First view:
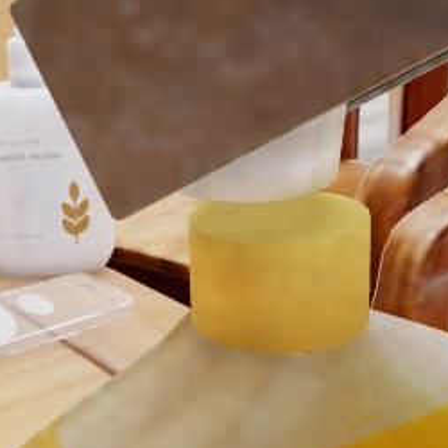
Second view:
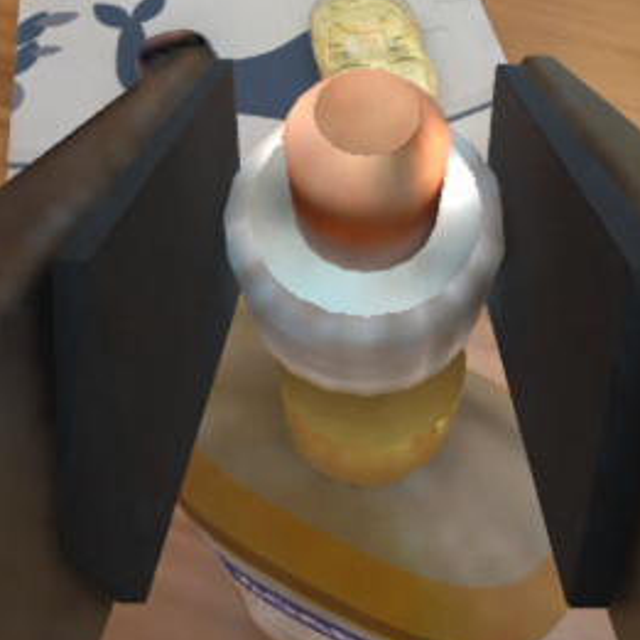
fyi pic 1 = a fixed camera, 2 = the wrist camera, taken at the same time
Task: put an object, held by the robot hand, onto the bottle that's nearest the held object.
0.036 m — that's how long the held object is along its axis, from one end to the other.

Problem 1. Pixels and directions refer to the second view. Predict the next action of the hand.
Tilt the object's rear end 8° away from the viewer, pivoting on its bottom. Shift the object 1 mm to the right and 8 mm toward the viewer. Then slide it straight on.
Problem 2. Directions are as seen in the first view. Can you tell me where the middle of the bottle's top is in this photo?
(278,214)
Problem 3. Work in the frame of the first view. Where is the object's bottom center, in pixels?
(226,159)
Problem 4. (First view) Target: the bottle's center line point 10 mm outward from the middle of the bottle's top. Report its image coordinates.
(277,143)
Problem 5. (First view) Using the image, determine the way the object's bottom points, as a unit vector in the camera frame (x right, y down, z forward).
[-0.06, 0.92, 0.39]
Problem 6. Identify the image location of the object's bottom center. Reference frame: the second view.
(365,277)
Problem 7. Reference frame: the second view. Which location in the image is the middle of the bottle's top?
(372,355)
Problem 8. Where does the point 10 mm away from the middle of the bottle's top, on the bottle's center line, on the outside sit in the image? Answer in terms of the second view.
(374,319)
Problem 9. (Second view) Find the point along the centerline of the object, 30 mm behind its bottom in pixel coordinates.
(366,150)
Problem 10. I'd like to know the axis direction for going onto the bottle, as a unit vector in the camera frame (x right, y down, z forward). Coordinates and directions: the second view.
[-0.05, 0.57, 0.82]
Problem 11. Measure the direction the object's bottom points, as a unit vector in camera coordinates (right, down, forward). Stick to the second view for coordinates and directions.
[-0.03, 0.45, 0.89]
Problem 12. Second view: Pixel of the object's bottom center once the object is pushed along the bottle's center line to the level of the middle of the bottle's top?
(364,305)
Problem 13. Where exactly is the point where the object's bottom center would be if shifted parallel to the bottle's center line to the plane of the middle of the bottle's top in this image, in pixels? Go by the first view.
(227,208)
